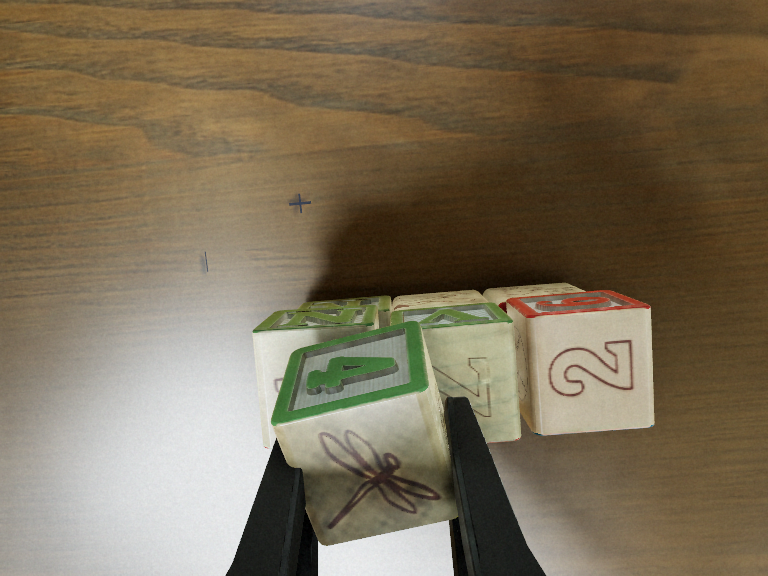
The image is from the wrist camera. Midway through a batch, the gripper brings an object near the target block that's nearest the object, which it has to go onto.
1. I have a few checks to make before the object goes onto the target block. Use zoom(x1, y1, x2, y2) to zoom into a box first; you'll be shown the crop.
zoom(160, 156, 580, 576)
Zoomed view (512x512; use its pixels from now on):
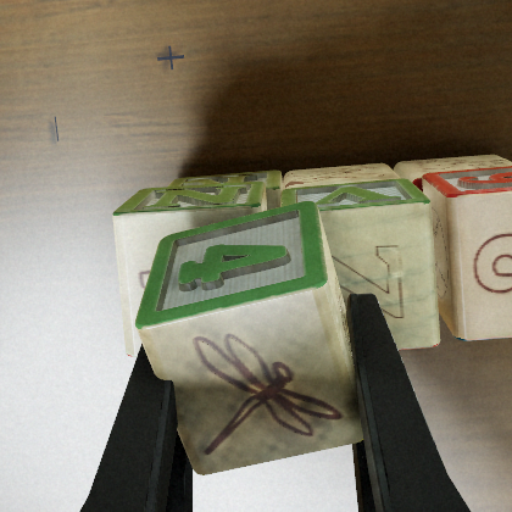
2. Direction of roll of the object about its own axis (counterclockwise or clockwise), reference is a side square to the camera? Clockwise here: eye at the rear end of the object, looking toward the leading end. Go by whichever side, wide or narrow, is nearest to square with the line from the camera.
Counterclockwise
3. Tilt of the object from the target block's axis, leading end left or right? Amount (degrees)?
Left, 5 deg
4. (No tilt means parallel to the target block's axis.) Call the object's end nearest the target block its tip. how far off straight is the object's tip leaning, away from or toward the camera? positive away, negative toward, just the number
-13°
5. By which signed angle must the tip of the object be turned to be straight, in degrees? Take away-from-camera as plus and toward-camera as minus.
+13°
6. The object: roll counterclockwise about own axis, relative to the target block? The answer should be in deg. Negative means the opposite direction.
11
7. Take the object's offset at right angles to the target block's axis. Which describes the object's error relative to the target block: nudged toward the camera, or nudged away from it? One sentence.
It's nudged toward the camera.
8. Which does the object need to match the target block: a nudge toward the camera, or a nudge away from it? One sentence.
It needs a nudge away from the camera.
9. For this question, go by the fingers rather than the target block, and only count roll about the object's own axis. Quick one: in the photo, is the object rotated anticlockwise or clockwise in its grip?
It's rotated anticlockwise in its grip.
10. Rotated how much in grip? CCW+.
+12°
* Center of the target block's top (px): x=190, y=282
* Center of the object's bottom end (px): x=258, y=284
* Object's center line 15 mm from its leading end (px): x=257, y=330
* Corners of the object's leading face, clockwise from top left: x=160, y=235, x=314, y=197, x=351, y=331, x=208, y=364
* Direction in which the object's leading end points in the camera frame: [0.00, -0.37, 0.93]
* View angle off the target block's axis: 19 deg
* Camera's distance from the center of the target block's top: 14.8 cm
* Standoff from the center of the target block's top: 5 mm
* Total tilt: 14 deg
